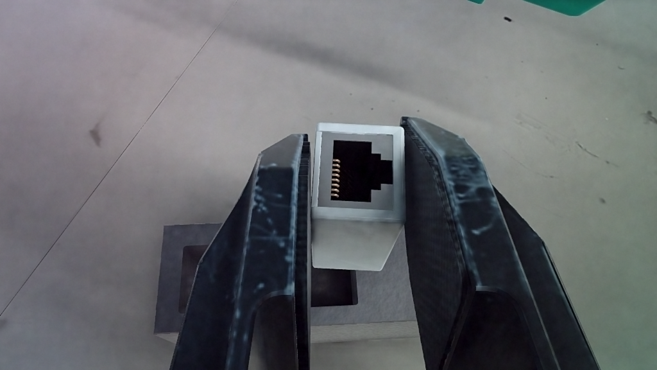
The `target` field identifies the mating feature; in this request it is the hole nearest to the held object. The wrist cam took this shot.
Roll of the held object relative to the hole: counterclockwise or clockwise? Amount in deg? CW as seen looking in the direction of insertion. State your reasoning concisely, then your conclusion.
Across its lower end, its midline runs from [314, 229] to [381, 233]
Matched to the hole, that would run from [314, 232] to [381, 229]
So it's rolled about 6° clockwise
Answer: 6° clockwise

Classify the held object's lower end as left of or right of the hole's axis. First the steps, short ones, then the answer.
Lower end at [348, 231], hole at [326, 272]
Gap along the axis ≈ 33.9 mm
Pushed straight in, it lands at [342, 267]
Its miss has a component of 15.5 px right
Scale that way ≈ 3.22 px/mm
Offset = 15.5 / 3.22 = 4.8 mm
Answer: right

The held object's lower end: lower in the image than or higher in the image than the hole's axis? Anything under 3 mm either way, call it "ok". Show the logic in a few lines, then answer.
Lower end at [348, 231], hole at [326, 272]
Gap along the axis ≈ 33.9 mm
Pushed straight in, it lands at [342, 267]
Its miss has a component of 4.9 px up in the image
Scale that way ≈ 3.17 px/mm
Offset = 4.9 / 3.17 = 1.5 mm
Answer: ok
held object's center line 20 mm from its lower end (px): [353, 200]
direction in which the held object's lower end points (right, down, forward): [-0.02, 0.41, 0.91]
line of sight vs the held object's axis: 19°
